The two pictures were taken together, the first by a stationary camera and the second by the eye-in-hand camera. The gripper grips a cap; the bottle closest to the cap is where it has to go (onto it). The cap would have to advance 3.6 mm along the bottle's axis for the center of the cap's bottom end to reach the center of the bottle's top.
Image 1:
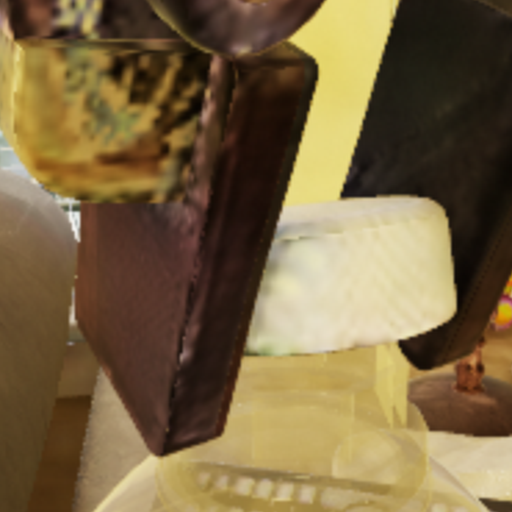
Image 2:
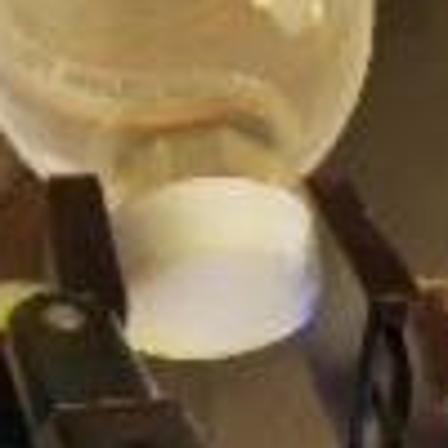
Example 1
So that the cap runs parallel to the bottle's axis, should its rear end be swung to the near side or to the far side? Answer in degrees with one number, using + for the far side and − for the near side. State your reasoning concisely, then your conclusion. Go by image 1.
Leading end at [309, 318]
10 mm back along its center line: [299, 221]
If it were straight, that would be at [310, 223]
The difference has a component of 3.4 px to the far side
At about 2.34 px/mm, that's 3.4 / 2.34 = 1.5 mm
Its rear end leans asin(1.5 / 10) = 9° that way, so its leading end points to the near side
Final answer: -9

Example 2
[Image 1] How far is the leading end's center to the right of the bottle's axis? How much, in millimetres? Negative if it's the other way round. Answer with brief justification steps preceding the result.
Leading end at [309, 318], bottle at [293, 348]
Gap along the axis ≈ 3.6 mm
Pushed straight on, it lands at [309, 351]
Its miss has a component of 15.2 px right
Scale that way ≈ 9.56 px/mm
Offset = 15.2 / 9.56 = 1.6 mm
Final answer: 1.6

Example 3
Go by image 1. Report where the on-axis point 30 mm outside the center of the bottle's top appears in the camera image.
[295, 48]

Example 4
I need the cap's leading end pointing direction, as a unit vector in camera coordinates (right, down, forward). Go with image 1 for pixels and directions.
[0.12, 0.98, 0.16]

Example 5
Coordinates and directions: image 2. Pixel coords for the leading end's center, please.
[204, 239]

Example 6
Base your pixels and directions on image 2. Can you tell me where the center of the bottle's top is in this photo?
[206, 226]

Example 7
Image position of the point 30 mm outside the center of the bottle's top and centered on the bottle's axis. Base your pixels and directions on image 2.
[236, 411]

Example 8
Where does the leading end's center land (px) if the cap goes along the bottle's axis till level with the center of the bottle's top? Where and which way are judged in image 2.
[200, 218]
